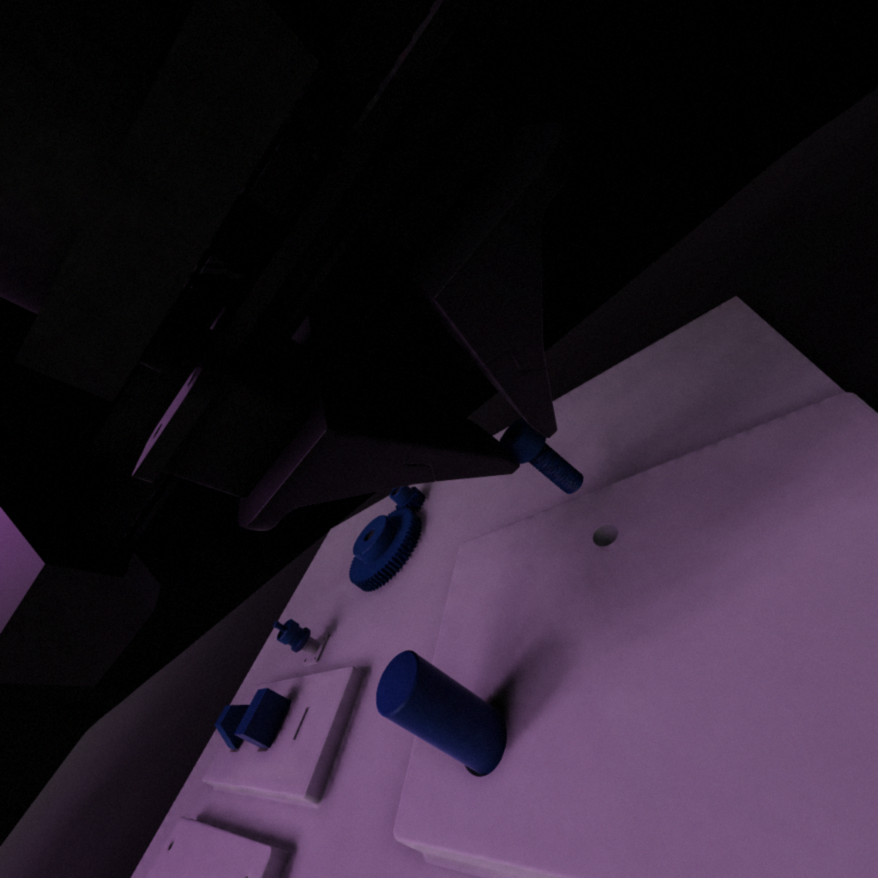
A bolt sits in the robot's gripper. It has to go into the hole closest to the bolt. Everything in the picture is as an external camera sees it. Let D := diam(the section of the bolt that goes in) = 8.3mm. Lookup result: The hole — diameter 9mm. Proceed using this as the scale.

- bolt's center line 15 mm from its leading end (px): [542, 457]
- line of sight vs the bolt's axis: 56 degrees
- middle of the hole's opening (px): [605, 534]
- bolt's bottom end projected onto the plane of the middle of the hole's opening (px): [608, 522]
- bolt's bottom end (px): [573, 483]

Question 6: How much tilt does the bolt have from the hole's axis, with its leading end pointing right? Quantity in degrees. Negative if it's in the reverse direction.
7

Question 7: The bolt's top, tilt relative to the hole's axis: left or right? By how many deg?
7 degrees left
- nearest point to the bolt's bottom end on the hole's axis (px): [569, 495]

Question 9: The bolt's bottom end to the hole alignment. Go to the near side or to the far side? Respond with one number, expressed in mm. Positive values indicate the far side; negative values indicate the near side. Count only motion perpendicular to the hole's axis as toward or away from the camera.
-3.3

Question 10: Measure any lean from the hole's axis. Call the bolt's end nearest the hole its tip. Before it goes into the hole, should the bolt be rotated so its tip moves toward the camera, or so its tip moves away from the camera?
It should be rotated so its tip moves away from the camera.
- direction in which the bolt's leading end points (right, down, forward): [0.77, 0.59, 0.27]
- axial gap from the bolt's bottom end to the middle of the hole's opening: 21.8 mm
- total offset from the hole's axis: 4.9 mm
